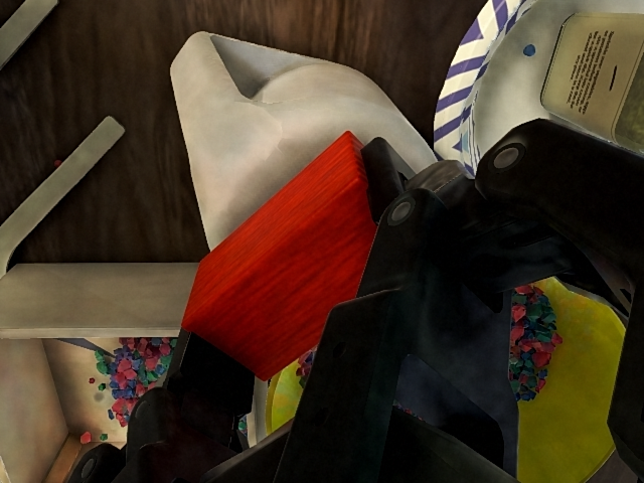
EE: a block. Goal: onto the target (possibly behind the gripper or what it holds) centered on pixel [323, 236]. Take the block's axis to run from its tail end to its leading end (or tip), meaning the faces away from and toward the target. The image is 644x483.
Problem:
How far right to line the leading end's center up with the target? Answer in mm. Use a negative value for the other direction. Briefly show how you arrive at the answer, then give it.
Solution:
Leading end at [304, 231], target at [323, 236]
Gap along the axis ≈ 4.8 mm
Pushed straight on, it lands at [304, 225]
Its miss has a component of 18.4 px left
Scale that way ≈ 3.3 px/mm
Offset = 18.4 / 3.3 = 5.6 mm
=> 5.6
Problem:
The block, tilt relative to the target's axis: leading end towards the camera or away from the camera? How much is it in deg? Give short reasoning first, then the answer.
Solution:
If it were straight, the block would be seen about 25° from end-on
It's seen about 31° from end-on
Its tail end leans 31 - 25 = 6° away from the camera, so its leading end points towards the camera
=> 6° towards
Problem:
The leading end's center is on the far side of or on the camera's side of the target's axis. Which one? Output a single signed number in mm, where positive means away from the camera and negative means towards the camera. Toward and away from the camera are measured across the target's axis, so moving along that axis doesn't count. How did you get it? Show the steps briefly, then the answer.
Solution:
Leading end at [304, 231], target at [323, 236]
Gap along the axis ≈ 4.8 mm
Pushed straight on, it lands at [304, 225]
Its miss has a component of 12.3 px towards the camera
Scale that way ≈ 3.0 px/mm
Offset = 12.3 / 3.0 = 4.1 mm
=> -4.1
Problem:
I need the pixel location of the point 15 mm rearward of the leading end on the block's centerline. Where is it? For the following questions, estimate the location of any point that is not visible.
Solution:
[304, 260]
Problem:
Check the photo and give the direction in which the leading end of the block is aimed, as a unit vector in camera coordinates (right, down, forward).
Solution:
[-0.03, -0.53, 0.84]
